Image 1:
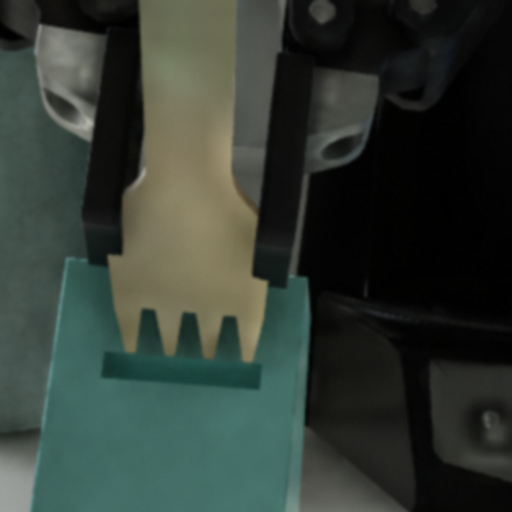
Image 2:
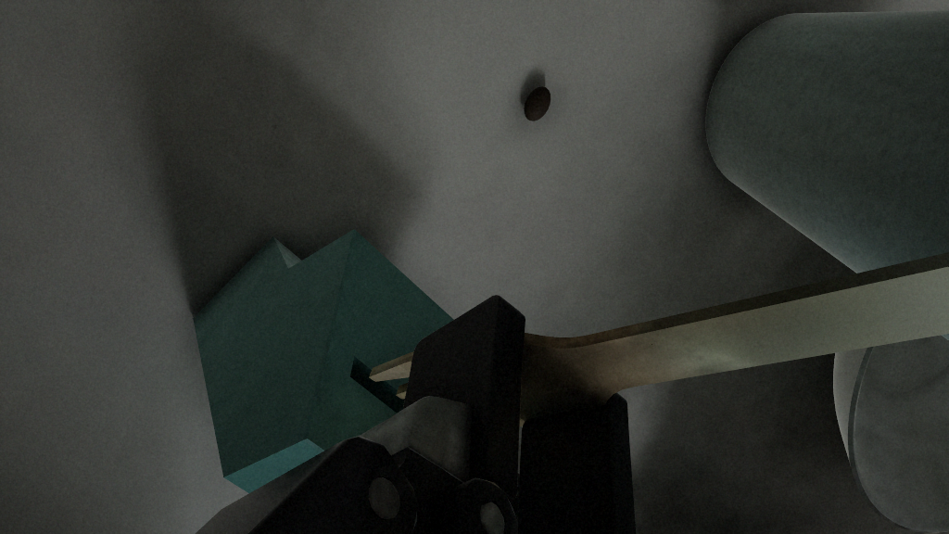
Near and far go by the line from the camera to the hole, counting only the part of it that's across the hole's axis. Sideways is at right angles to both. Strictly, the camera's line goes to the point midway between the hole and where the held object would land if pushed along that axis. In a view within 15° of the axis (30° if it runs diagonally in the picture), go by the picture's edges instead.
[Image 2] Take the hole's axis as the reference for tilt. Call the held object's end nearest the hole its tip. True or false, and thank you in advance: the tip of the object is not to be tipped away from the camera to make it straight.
True
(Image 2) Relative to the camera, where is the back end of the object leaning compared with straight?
Toward the camera
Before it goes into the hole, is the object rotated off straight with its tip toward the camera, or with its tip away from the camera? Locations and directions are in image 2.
It's rotated with its tip away from the camera.
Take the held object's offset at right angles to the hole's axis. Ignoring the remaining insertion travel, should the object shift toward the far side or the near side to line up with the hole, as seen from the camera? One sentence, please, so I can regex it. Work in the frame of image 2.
It should shift toward the far side.
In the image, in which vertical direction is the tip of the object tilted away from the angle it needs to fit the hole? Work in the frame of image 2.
Up
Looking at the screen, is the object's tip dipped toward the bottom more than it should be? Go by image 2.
No
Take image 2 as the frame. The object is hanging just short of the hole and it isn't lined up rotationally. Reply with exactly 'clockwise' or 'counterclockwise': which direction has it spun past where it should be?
counterclockwise
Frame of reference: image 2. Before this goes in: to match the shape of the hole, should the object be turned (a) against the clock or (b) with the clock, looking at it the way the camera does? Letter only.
b
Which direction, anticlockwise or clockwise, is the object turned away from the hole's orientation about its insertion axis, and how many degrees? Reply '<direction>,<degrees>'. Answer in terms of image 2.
anticlockwise,2
